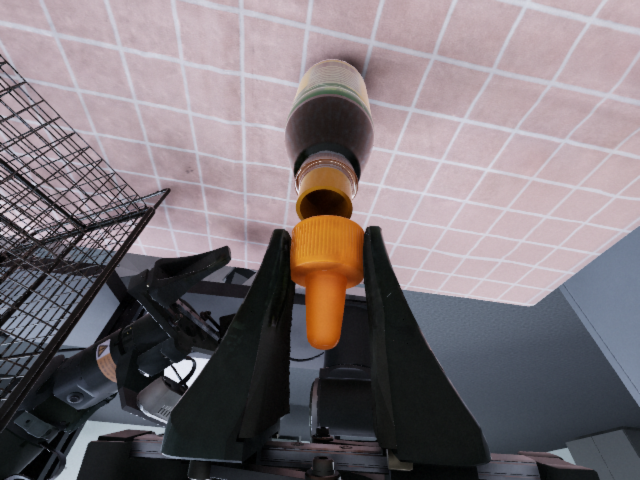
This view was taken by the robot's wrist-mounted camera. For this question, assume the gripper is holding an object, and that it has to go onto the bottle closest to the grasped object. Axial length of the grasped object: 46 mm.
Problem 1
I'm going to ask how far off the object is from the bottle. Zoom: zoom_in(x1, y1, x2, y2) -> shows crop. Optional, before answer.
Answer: zoom_in(200, 130, 470, 400)
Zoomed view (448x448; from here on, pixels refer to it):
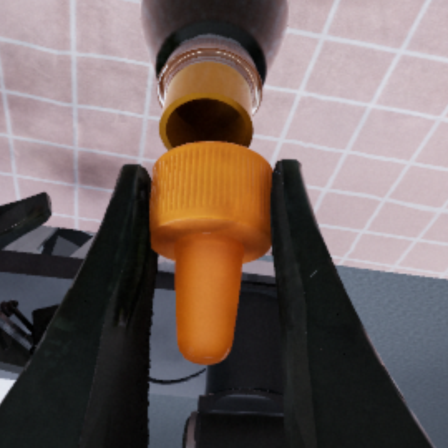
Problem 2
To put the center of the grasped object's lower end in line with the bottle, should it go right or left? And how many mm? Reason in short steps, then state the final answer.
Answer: Leading end at [212, 175], bottle at [205, 132]
Gap along the axis ≈ 10.9 mm
Pushed straight on, it lands at [213, 148]
Its miss has a component of 8.9 px right
Scale that way ≈ 3.68 px/mm
Offset = 8.9 / 3.68 = 2.4 mm
So: Left, 2.4 mm
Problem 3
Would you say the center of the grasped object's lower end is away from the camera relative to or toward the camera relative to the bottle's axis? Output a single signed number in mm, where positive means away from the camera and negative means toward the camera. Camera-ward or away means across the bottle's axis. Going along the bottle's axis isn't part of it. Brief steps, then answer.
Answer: Leading end at [212, 175], bottle at [205, 132]
Gap along the axis ≈ 10.9 mm
Pushed straight on, it lands at [213, 148]
Its miss has a component of 15.4 px away from the camera
Scale that way ≈ 2.85 px/mm
Offset = 15.4 / 2.85 = 5.4 mm
So: 5.4
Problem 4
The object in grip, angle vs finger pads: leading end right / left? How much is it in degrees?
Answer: 0 degrees
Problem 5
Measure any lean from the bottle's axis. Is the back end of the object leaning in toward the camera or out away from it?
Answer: away
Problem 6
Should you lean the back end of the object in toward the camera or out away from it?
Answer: toward
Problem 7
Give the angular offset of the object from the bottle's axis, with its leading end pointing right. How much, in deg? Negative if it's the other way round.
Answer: -1
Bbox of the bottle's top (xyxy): [158, 92, 253, 166]
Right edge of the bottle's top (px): [253, 135]
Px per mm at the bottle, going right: 3.7
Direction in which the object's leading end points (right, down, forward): [0.04, -0.86, 0.51]
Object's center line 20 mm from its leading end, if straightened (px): [209, 236]
